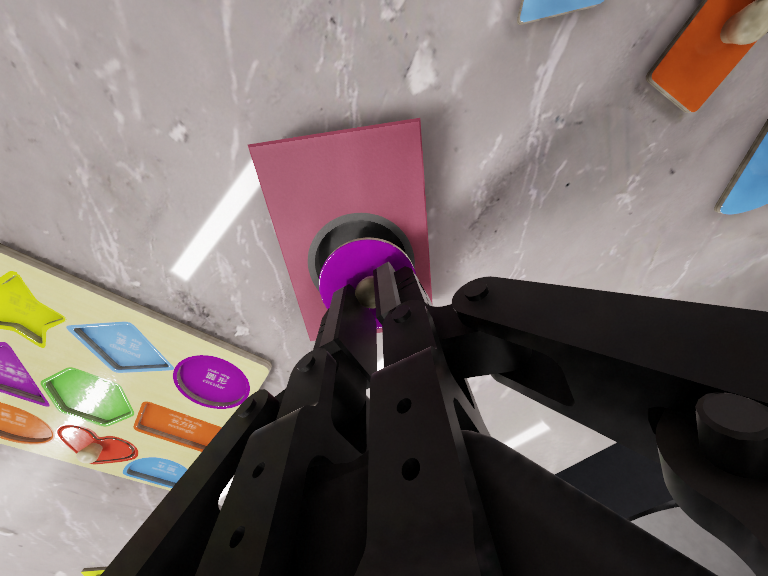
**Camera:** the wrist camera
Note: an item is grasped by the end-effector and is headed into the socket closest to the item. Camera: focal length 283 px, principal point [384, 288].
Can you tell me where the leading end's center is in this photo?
[368, 284]

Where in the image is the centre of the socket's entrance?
[361, 266]

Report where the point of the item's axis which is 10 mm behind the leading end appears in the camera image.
[368, 294]

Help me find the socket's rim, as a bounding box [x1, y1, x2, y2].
[315, 220, 407, 306]

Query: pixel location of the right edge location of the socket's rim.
[407, 271]

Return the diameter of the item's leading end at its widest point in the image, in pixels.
96 px

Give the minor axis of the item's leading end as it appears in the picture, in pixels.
88 px

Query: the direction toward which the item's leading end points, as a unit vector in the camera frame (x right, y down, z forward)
[-0.02, -0.42, 0.91]

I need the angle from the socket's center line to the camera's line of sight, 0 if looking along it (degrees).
23°

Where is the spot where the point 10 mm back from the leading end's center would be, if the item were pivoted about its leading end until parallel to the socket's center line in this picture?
[368, 295]

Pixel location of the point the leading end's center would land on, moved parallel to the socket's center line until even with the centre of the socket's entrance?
[369, 274]

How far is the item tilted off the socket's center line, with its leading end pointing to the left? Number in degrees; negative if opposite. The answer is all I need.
0

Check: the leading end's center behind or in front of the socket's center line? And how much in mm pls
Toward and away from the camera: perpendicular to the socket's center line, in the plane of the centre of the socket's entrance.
behind, 4 mm

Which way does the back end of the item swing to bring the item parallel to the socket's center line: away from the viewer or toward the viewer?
away

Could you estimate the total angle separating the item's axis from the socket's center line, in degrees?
3°
